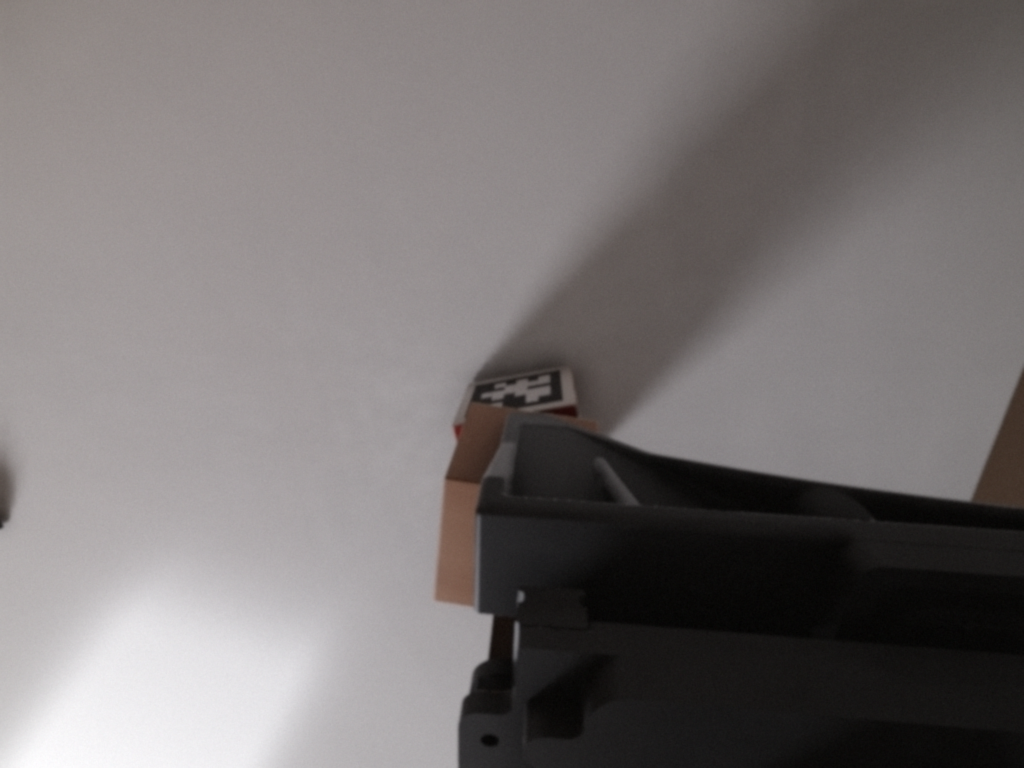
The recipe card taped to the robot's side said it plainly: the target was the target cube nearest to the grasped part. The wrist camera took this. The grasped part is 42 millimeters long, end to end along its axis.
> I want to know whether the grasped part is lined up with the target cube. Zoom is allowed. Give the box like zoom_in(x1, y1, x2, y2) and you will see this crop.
zoom_in(410, 350, 670, 610)
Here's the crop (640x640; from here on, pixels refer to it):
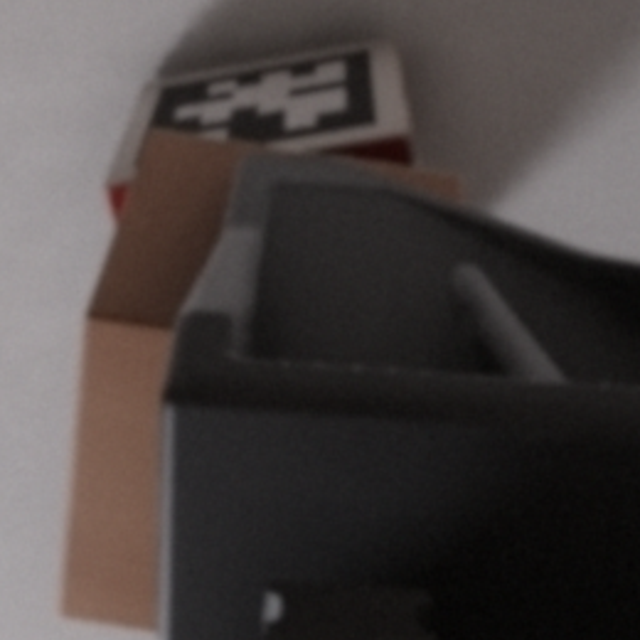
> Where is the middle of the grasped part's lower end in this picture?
(286, 282)
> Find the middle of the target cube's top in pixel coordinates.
(284, 298)
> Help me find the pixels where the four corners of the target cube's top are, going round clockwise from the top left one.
(98, 185), (411, 129), (463, 407), (169, 451)
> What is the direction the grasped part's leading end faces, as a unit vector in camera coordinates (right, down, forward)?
[0.08, -0.39, 0.92]
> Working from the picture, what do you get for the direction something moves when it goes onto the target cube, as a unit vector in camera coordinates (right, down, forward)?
[0.05, -0.32, 0.94]
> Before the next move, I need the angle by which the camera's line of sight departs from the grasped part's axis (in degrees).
32 deg
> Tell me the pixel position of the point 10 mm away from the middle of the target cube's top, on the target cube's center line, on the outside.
(282, 336)
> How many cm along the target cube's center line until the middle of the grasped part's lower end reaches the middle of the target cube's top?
0.26 cm
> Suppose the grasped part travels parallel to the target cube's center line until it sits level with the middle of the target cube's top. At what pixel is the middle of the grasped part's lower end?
(287, 272)
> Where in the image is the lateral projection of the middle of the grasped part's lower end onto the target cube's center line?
(284, 308)
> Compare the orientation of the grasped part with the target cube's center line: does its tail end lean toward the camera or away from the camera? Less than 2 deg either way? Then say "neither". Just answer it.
away
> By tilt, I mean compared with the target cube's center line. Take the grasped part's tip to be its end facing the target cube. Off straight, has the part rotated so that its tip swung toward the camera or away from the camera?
Toward the camera
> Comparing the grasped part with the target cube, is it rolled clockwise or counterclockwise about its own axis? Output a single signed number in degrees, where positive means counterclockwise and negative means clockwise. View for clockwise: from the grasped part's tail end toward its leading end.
-20
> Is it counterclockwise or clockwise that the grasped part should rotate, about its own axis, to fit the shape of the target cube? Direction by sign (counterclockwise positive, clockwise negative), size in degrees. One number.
+20
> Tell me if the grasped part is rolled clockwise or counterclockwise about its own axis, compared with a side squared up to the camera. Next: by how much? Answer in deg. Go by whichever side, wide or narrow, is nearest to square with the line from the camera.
clockwise, 3 deg
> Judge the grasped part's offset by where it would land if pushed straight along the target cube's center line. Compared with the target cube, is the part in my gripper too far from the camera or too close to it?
It's too close to the camera.
